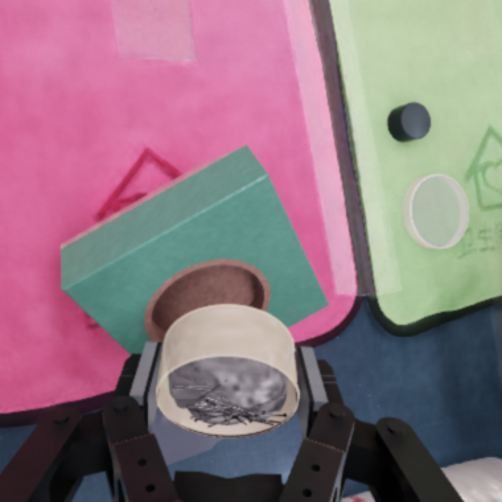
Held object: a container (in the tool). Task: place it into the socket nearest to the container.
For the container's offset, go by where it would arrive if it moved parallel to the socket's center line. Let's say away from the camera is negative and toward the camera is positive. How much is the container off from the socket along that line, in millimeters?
+10 mm

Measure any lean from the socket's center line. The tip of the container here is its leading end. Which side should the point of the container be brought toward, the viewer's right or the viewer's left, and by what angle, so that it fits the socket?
The viewer's left, 18°

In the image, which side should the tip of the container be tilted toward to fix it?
Left

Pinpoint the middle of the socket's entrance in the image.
(209, 310)

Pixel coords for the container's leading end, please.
(228, 348)

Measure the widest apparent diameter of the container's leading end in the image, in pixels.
131

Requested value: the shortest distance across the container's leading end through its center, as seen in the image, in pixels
84

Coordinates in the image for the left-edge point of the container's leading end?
(166, 357)

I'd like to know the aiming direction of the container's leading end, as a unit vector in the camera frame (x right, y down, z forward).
[0.02, -0.57, 0.82]

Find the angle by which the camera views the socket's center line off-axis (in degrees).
49

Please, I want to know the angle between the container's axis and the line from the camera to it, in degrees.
53

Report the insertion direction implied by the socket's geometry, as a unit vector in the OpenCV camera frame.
[-0.30, -0.53, 0.80]

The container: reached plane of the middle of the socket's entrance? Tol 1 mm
No

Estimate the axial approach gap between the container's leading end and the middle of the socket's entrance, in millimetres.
34

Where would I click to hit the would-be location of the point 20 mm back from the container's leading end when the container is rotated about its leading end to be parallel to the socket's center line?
(243, 386)

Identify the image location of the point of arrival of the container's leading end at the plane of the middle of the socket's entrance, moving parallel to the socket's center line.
(208, 295)

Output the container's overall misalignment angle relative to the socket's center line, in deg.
18
